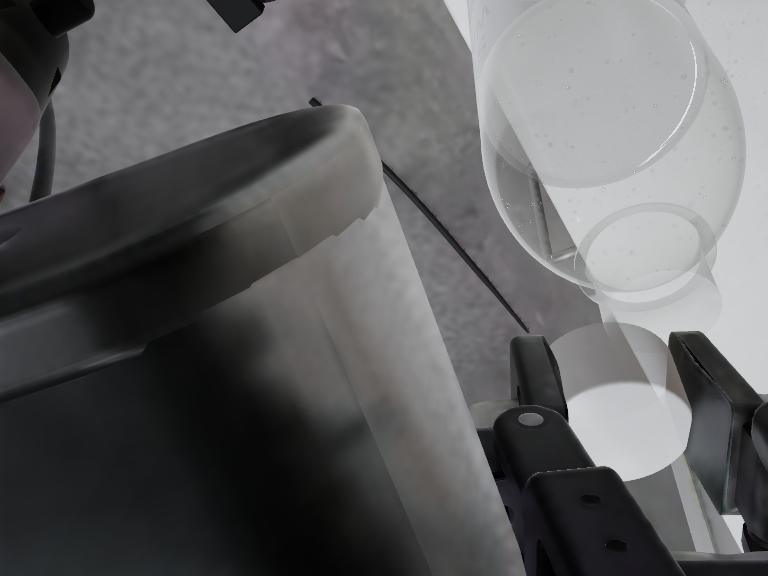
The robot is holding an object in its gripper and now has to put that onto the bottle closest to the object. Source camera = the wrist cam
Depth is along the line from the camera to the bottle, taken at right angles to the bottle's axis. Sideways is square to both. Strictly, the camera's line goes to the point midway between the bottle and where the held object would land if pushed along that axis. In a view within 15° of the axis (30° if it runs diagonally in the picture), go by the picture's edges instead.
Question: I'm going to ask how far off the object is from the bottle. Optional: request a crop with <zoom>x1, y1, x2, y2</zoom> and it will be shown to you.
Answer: <zoom>348, 80, 768, 500</zoom>
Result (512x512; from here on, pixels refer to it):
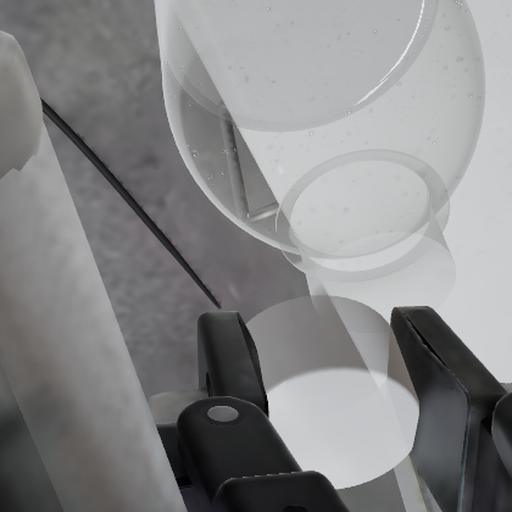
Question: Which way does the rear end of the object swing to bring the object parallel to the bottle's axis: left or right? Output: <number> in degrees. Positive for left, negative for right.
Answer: 1
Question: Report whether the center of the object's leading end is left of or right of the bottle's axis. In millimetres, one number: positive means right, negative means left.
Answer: -15.4
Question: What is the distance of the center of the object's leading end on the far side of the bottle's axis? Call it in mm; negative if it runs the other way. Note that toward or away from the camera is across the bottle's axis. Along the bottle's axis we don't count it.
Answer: 1.1
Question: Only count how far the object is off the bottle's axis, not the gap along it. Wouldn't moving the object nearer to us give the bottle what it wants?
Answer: Yes
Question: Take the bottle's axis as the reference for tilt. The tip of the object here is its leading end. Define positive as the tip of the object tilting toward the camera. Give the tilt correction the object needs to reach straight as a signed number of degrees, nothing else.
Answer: 5
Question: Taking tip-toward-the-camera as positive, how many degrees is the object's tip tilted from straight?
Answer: -5 degrees
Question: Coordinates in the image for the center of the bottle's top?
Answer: [362, 223]
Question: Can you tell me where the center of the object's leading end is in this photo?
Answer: [310, 359]
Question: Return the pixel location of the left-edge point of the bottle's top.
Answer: [278, 245]
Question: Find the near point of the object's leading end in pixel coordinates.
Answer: [291, 299]
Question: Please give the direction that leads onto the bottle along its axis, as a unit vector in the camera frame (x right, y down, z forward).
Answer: [0.04, -0.67, 0.74]
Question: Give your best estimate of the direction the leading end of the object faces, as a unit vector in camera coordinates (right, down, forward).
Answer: [0.05, -0.60, 0.80]
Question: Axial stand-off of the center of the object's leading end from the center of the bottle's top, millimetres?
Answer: 30.1 mm
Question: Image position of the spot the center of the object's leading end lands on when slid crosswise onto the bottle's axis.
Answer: [398, 335]
